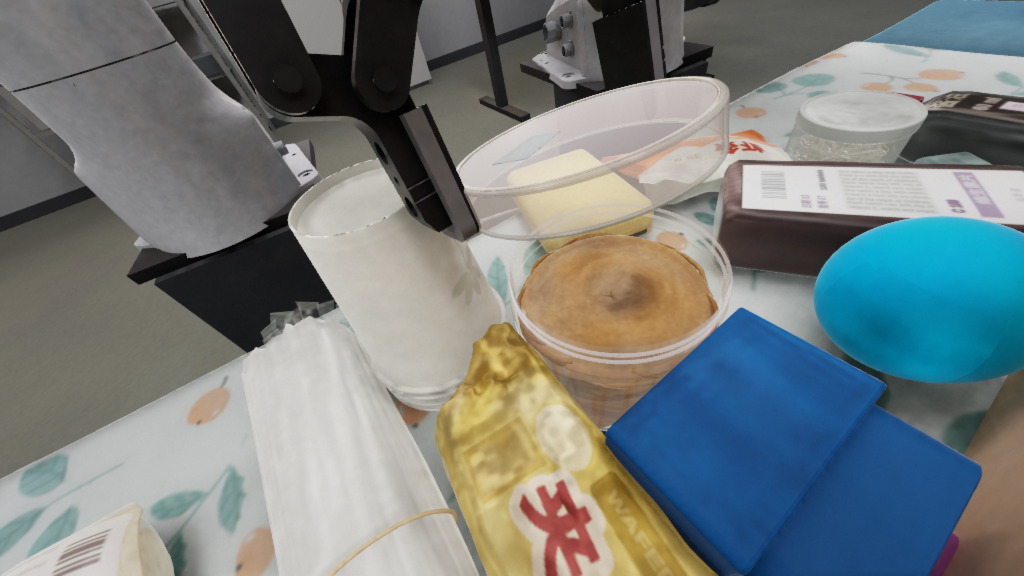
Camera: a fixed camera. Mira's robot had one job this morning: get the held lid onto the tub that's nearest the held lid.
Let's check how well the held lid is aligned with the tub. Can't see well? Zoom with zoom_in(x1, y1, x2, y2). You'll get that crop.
zoom_in(410, 50, 820, 460)
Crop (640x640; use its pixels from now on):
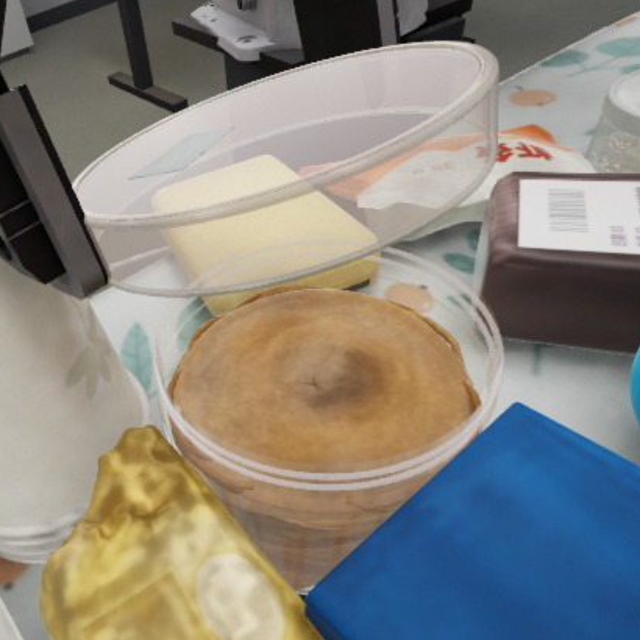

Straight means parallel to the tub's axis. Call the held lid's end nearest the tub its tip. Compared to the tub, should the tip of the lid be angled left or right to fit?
Left.

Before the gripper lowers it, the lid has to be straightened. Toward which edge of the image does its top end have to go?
Right

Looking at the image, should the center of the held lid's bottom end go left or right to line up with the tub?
Right

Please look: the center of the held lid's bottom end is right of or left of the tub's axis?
Left

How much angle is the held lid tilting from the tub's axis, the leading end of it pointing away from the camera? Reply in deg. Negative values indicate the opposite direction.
-9

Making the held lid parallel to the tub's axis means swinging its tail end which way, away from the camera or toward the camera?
Toward

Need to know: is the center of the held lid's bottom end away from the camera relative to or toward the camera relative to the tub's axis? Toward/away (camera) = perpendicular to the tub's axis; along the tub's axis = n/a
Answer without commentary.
Away
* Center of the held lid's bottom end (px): [270, 190]
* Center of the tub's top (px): [314, 334]
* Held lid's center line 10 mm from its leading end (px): [259, 144]
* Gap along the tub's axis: 33.7 mm
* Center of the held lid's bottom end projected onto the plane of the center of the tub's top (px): [274, 308]
